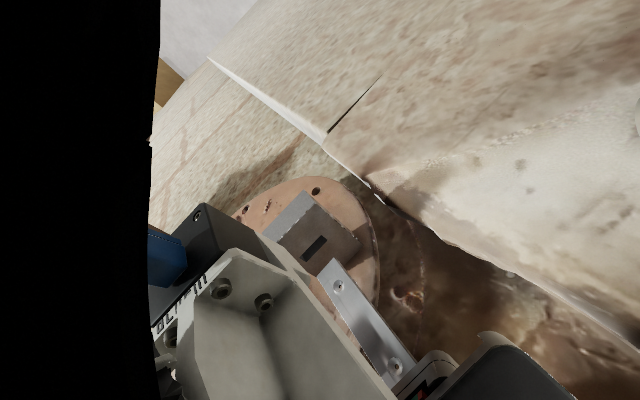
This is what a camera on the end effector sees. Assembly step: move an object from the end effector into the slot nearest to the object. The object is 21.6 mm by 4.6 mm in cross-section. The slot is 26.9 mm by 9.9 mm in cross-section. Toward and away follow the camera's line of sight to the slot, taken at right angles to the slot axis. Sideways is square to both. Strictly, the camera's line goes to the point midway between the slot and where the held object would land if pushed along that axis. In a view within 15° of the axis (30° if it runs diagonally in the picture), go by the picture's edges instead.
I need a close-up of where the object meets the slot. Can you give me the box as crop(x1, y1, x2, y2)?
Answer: crop(260, 220, 430, 390)
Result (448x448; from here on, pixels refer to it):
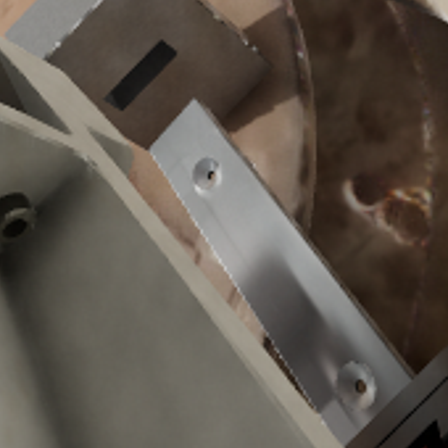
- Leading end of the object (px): (175, 125)
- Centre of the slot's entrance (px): (141, 76)
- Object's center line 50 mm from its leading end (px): (269, 258)
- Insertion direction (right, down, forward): [-0.41, -0.45, 0.79]
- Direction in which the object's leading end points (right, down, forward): [-0.45, -0.48, 0.75]
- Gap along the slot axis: 21 mm
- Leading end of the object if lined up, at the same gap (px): (168, 117)

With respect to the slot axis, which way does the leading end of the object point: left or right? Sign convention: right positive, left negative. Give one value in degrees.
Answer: -1

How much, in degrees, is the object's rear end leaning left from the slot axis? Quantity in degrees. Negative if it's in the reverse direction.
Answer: -1

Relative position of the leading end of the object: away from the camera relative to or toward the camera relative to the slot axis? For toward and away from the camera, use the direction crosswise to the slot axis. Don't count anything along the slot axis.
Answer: Away

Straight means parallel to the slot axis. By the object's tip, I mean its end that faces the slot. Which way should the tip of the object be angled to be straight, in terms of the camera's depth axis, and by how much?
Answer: Away from the camera, 3°
